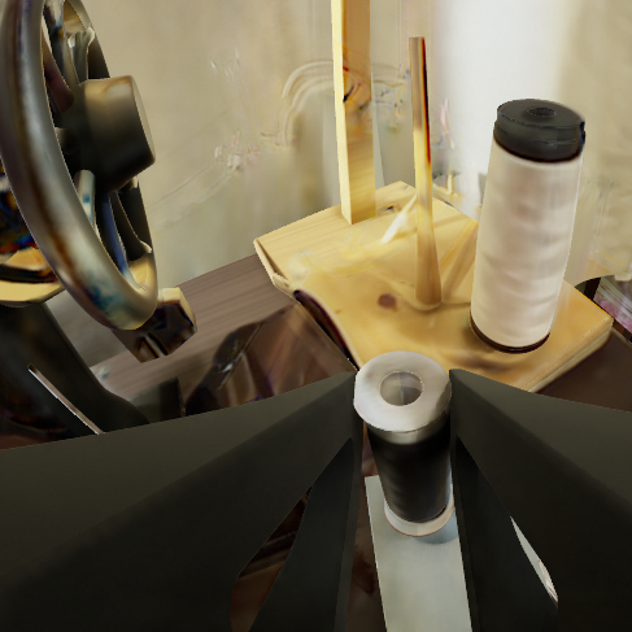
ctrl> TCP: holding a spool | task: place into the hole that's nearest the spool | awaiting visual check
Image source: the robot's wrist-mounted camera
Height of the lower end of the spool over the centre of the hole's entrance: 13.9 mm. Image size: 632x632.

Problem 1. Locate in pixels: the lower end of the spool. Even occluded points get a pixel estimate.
(418, 507)
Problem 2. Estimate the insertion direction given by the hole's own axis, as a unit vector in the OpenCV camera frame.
[0.07, 0.76, 0.64]
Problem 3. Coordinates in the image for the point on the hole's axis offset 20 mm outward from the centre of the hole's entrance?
(433, 489)
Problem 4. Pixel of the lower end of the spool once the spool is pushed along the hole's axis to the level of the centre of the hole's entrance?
(421, 521)
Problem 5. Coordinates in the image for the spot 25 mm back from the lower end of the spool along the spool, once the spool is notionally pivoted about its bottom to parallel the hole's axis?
(413, 473)
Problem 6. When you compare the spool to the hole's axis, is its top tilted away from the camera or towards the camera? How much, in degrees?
0 degrees
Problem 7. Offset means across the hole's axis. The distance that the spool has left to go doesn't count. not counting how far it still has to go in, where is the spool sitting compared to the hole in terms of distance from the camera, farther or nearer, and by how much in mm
nearer, 2.8 mm
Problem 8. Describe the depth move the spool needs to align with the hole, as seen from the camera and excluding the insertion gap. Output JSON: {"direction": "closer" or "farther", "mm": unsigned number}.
{"direction": "farther", "mm": 2.8}
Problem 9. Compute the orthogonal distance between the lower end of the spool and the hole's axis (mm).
5.7
